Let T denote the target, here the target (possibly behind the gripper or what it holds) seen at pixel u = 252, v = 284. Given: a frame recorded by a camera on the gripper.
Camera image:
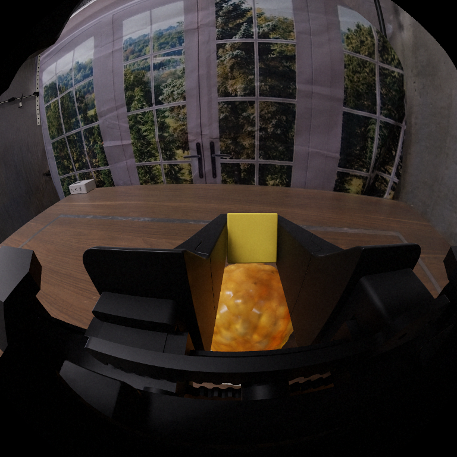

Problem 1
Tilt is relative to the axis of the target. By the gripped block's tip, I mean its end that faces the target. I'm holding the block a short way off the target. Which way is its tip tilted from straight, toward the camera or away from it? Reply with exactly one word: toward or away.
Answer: toward
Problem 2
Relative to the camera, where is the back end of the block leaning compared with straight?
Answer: Away from the camera
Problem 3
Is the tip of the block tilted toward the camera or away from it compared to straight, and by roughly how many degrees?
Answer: Toward the camera, 27.3°
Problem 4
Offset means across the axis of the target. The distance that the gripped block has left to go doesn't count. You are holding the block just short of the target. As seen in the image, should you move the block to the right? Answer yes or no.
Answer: Yes
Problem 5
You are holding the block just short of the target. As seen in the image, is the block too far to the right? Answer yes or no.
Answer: No
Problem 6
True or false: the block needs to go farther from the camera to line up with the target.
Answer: True
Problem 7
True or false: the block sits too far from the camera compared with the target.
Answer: False
